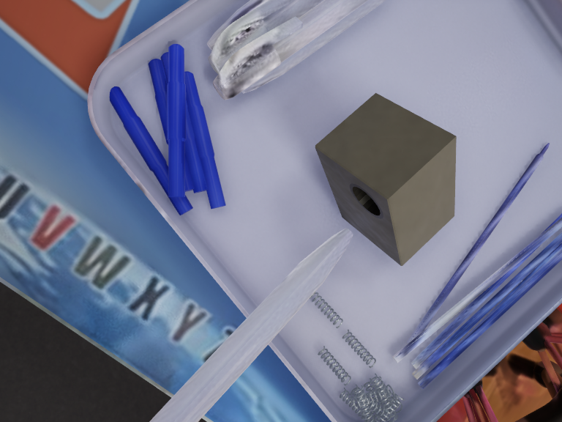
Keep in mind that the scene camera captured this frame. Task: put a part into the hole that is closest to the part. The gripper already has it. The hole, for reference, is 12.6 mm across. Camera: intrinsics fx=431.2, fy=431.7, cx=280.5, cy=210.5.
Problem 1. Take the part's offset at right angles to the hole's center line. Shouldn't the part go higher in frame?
Yes

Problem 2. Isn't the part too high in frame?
No

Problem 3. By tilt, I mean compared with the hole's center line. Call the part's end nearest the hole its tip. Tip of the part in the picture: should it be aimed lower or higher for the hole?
lower

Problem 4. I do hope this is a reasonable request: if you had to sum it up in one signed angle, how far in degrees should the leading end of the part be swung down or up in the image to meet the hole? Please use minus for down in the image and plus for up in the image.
-4°

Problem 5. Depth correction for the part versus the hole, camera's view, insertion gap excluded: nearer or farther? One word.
farther

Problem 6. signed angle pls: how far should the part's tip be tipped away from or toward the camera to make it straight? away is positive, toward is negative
-5°

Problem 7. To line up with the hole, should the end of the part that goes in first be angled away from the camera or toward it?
toward

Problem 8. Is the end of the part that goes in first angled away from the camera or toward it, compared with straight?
away
